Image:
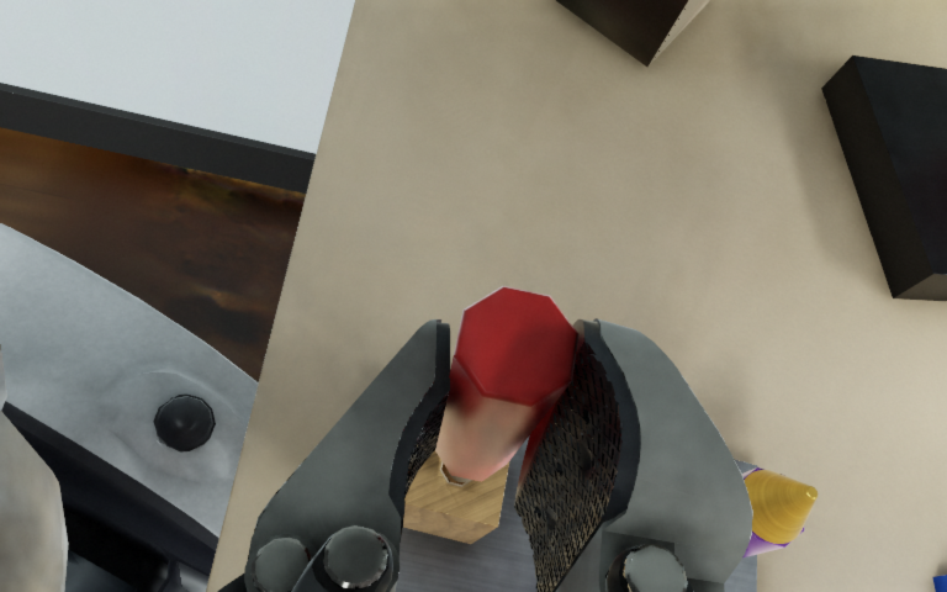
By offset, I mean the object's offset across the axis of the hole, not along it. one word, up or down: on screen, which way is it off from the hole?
down
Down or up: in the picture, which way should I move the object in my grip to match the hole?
up
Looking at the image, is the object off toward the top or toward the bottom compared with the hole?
It's off toward the bottom of the image.
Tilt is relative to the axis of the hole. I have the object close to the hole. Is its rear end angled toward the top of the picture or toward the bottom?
Bottom
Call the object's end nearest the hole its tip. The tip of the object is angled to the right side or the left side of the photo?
It is angled to the right side.
